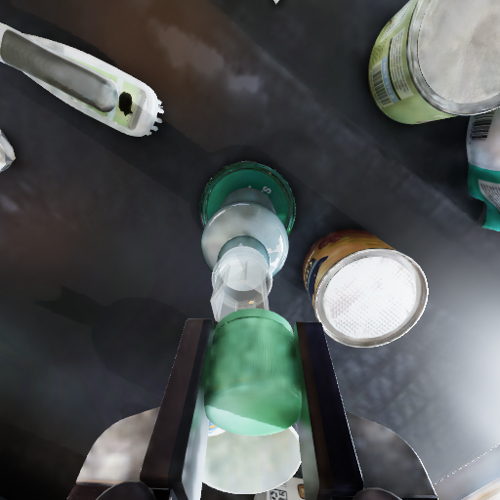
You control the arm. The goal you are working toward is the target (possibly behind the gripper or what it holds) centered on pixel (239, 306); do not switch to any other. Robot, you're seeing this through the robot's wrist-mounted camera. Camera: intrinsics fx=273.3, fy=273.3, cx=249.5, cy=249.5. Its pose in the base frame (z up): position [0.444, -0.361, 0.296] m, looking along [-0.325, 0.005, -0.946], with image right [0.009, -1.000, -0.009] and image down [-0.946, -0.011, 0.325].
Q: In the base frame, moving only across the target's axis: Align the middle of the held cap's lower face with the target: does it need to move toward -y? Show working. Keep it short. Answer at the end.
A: Move to the right ≈ -4.8 mm, along [-0.03, -1.00, 0.00]
Move further from the camera ≈ -4.3 mm, along [-1.00, 0.03, 0.00]
y: -4.8 × -1.0 + -4.3 × 0.03 = 4.7 mm
So: no
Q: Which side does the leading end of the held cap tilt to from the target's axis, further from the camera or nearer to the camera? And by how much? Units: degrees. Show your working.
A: Leading end at [253, 337]
20 mm back along its center line: [253, 401]
If it were straight, that would be at [253, 389]
The difference has a component of 13.2 px further from the camera
At about 3.16 px/mm, that's 13.2 / 3.16 = 4.2 mm
Its back end leans asin(4.2 / 20) = 12° that way, so its leading end points nearer to the camera
So: nearer, 12 deg
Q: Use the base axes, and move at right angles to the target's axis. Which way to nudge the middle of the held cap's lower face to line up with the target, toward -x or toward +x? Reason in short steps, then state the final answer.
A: Move to the right ≈ -4.8 mm, along [-0.03, -1.00, 0.00]
Move further from the camera ≈ -4.3 mm, along [-1.00, 0.03, 0.00]
x: -4.8 × -0.03 + -4.3 × -1.0 = 4.4 mm
So: +x
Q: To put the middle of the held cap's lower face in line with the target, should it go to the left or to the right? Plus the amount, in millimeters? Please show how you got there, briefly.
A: Leading end at [253, 337], target at [239, 306]
Gap along the axis ≈ 10.9 mm
Pushed straight on, it lands at [253, 317]
Its miss has a component of 13.8 px to the right
Scale that way ≈ 2.89 px/mm
Offset = 13.8 / 2.89 = 4.8 mm
So: left, 4.8 mm
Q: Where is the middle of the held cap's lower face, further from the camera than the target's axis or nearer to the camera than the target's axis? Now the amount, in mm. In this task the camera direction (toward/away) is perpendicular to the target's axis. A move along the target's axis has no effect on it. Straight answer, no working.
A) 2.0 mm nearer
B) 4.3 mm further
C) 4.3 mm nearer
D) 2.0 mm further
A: B
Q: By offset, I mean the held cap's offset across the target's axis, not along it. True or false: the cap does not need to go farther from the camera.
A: True
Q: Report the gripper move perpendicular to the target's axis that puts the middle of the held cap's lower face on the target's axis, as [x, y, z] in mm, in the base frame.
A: [4.4, 4.6, 0.0]
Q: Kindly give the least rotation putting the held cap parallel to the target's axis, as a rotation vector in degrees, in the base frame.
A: [0, 12, 0]
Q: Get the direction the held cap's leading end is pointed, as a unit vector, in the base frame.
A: [0.21, 0.00, -0.98]
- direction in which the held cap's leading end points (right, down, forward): [0.01, -0.52, 0.86]
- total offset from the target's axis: 6.4 mm
